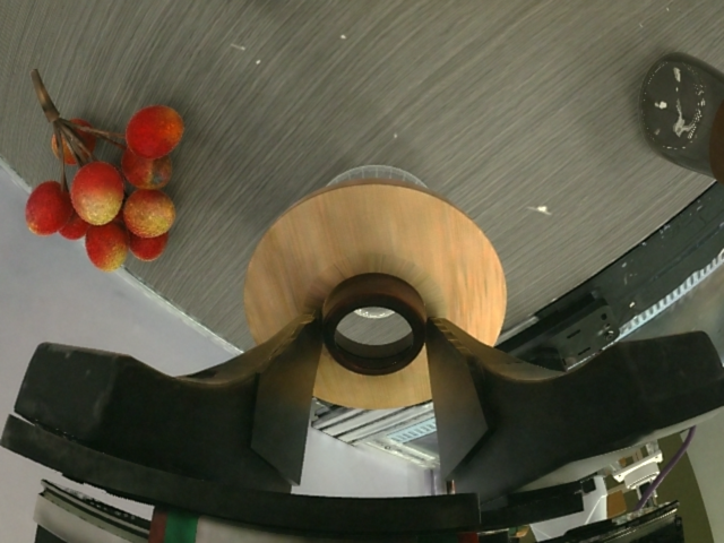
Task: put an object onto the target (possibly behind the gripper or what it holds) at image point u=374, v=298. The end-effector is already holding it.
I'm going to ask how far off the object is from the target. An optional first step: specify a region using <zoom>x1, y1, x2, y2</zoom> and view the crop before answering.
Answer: <zoom>210, 60, 610, 460</zoom>
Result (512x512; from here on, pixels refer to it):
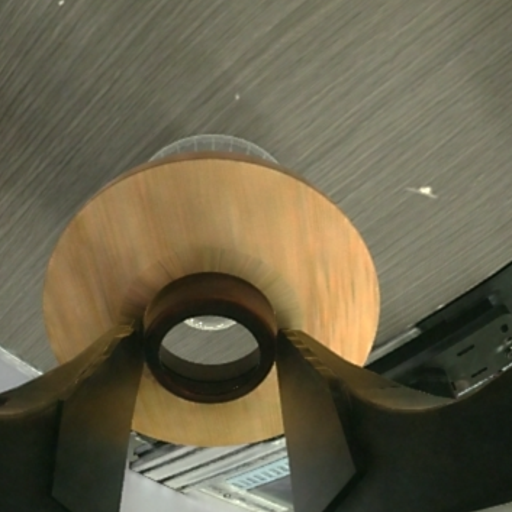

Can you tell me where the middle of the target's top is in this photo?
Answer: (210, 304)

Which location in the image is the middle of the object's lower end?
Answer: (210, 313)

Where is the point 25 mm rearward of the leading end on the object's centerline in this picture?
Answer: (209, 354)

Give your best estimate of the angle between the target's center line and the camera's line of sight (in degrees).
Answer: 43°

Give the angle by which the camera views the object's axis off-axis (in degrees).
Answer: 32°

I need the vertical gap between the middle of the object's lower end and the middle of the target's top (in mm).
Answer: 25 mm

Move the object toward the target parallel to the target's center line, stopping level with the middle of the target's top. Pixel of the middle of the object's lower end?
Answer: (211, 271)

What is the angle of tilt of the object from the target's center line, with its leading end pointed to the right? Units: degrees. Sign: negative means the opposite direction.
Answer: 0

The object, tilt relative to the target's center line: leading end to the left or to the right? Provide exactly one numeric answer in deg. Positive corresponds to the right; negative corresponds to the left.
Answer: 0

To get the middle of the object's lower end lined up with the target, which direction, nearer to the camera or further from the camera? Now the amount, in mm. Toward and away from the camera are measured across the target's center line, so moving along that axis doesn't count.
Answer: further, 19 mm

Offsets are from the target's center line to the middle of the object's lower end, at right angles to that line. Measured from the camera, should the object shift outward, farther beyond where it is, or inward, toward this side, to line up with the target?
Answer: Outward

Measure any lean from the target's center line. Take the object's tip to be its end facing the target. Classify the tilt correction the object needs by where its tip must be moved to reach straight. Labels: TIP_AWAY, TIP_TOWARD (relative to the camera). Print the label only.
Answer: TIP_TOWARD
